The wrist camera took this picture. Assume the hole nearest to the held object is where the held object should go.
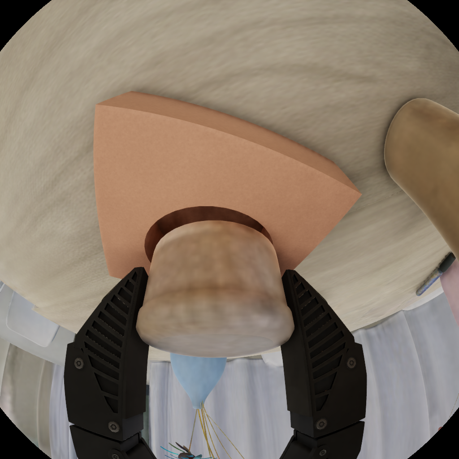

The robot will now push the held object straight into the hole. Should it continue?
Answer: Not yet. Shift the held object 3.4 mm to the left and 3.7 mm nearer to the camera. Then slide it straight in.
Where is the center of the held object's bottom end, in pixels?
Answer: [214, 264]
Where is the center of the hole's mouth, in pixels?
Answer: [208, 257]
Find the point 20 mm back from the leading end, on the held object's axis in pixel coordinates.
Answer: [214, 299]
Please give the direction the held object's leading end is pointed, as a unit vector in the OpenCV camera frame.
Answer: [-0.04, -0.70, 0.72]
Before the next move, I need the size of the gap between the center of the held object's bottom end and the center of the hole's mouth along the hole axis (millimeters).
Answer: 2.1
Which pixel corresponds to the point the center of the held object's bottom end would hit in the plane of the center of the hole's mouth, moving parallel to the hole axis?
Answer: [214, 261]
